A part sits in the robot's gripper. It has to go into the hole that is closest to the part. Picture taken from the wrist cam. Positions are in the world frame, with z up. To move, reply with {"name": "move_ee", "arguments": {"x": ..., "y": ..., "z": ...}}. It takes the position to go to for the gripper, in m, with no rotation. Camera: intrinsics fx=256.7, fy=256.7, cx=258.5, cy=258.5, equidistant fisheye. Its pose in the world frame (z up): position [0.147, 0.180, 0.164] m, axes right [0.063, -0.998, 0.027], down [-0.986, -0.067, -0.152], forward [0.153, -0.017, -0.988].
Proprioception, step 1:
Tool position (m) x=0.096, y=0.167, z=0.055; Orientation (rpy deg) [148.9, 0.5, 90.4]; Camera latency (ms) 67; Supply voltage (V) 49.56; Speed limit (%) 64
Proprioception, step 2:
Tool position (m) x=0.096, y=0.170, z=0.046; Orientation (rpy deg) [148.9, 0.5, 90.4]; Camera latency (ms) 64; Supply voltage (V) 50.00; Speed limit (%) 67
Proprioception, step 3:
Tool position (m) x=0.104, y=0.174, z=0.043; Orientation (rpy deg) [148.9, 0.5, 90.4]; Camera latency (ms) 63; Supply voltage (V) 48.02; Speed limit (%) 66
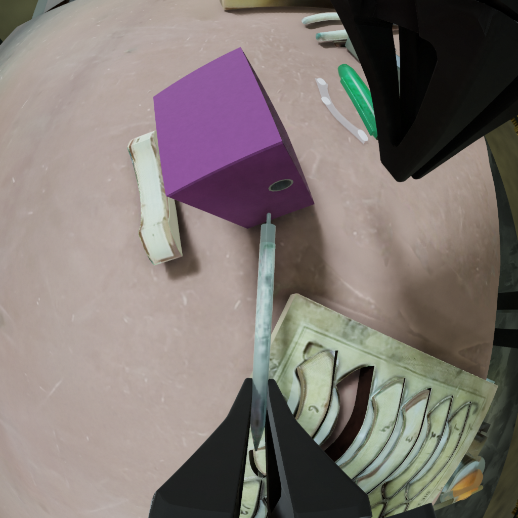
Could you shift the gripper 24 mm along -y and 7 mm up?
{"name": "move_ee", "arguments": {"x": 0.104, "y": 0.150, "z": 0.050}}
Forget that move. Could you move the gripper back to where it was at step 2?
{"name": "move_ee", "arguments": {"x": 0.096, "y": 0.170, "z": 0.046}}
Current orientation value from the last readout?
[148.9, 0.5, 90.4]
